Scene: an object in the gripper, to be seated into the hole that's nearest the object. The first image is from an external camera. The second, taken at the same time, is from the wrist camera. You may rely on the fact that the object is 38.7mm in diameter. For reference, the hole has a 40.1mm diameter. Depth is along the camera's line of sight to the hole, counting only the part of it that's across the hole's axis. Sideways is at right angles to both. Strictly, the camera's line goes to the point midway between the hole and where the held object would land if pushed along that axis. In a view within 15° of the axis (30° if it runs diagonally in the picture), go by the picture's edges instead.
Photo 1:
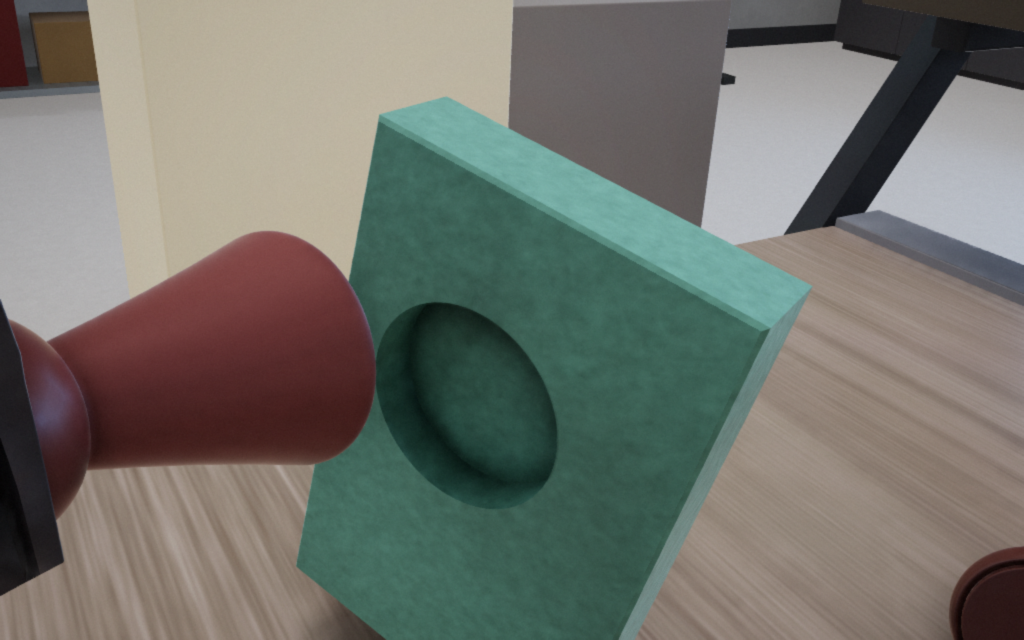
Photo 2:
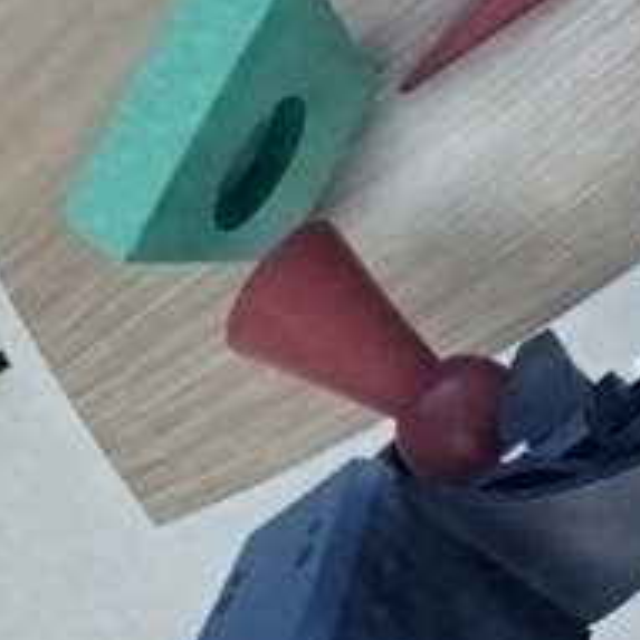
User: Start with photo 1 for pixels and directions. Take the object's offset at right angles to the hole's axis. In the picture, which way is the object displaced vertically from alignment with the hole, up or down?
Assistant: Up
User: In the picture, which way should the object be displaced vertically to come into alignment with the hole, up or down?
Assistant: Down
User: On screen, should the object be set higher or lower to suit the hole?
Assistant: lower
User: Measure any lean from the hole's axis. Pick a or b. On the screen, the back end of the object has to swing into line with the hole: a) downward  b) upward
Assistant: a
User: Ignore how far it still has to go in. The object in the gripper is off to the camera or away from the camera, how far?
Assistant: Away from the camera, 4 mm.
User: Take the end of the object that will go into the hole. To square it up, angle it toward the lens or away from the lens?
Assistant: Toward the lens
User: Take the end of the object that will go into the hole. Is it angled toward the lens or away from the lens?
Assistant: Away from the lens
